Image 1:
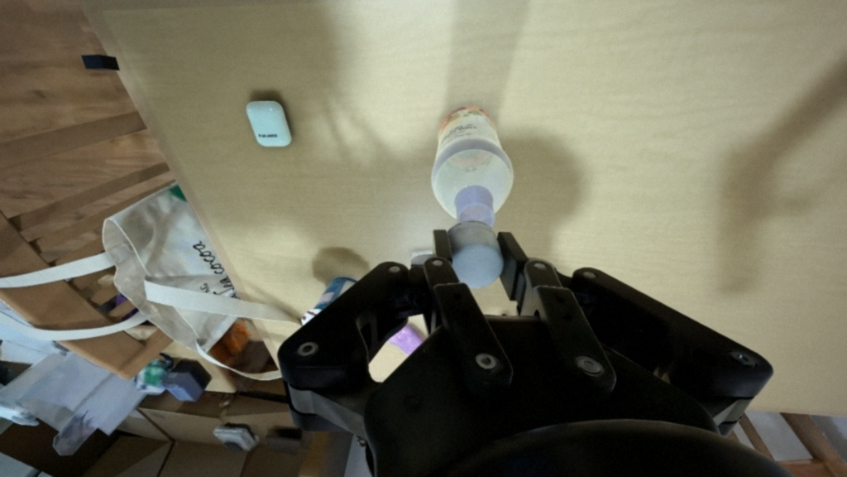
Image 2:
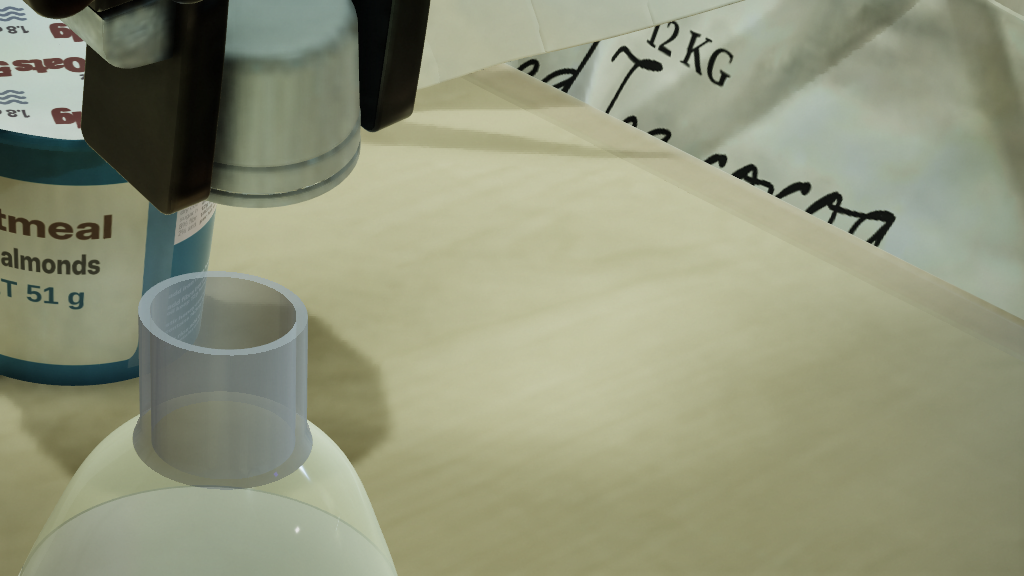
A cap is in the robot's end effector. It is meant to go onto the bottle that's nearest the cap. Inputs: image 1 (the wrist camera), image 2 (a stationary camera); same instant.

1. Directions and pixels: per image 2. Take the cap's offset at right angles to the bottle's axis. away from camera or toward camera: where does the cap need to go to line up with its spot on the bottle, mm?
toward camera, 4.2 mm
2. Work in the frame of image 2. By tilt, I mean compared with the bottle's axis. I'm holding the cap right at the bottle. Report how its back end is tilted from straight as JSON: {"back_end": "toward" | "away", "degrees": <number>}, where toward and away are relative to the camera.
{"back_end": "toward", "degrees": 7}
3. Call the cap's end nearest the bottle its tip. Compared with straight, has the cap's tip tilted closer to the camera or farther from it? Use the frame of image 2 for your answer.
Farther from the camera.
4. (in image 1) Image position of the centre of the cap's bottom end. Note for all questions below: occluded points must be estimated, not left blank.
(469, 243)
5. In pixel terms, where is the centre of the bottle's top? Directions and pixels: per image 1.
(475, 219)
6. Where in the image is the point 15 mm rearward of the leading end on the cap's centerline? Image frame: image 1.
(472, 257)
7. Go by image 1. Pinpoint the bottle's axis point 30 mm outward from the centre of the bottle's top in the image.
(478, 247)
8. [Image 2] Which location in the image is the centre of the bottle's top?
(222, 311)
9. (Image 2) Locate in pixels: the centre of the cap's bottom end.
(253, 147)
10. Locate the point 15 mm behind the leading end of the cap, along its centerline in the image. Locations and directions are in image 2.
(256, 58)
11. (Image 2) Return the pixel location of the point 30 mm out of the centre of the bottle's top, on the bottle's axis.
(230, 128)
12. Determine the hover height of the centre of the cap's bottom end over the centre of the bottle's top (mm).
25.2
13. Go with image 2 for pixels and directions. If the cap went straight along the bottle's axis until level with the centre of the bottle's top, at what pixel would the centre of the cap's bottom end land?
(246, 298)
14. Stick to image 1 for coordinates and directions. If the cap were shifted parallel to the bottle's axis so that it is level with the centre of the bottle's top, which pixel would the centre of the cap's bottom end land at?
(467, 220)
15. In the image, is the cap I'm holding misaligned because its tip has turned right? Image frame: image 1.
No
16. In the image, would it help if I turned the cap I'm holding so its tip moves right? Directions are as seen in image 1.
Yes
